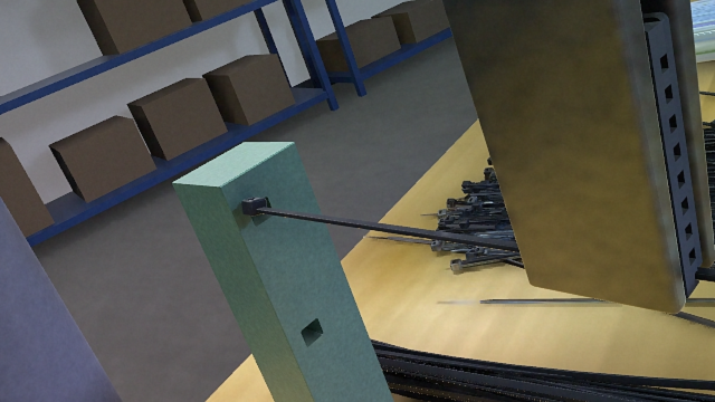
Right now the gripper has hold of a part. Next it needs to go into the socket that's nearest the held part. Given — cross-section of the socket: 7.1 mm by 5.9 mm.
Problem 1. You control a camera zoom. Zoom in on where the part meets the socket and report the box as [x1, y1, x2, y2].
[180, 160, 300, 280]
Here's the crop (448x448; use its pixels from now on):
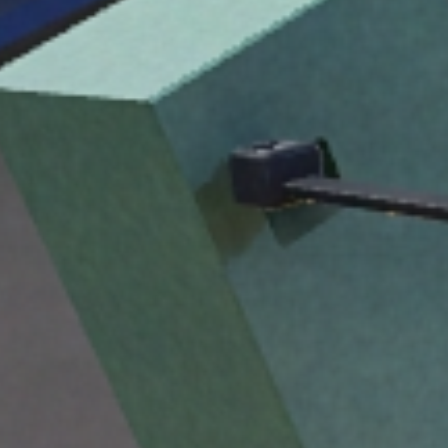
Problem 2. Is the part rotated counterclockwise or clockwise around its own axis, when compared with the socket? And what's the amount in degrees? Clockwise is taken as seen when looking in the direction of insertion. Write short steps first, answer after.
Across its leading end, its midline runs from [252, 144] to [259, 197]
Matched to the socket, that would run from [246, 146] to [266, 194]
So it's rolled about 17° clockwise
Final answer: Clockwise, 17°
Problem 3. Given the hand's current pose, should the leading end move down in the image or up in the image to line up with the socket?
Down
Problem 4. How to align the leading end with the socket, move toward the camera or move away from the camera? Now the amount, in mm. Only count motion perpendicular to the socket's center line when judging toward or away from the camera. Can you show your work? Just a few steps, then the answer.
Leading end at [256, 170], socket at [302, 192]
Gap along the axis ≈ 0.5 mm
Pushed straight in, it lands at [252, 170]
Its miss has a component of 51.8 px toward the camera
Scale that way ≈ 11.46 px/mm
Offset = 51.8 / 11.46 = 4.5 mm
Final answer: Away, 4.5 mm
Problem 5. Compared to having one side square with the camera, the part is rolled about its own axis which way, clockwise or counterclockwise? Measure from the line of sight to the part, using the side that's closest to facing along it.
Counterclockwise
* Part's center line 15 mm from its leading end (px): [378, 187]
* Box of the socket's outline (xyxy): [250, 134, 352, 251]
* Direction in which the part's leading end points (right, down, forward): [-0.67, -0.07, 0.74]
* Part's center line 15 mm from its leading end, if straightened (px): [381, 185]
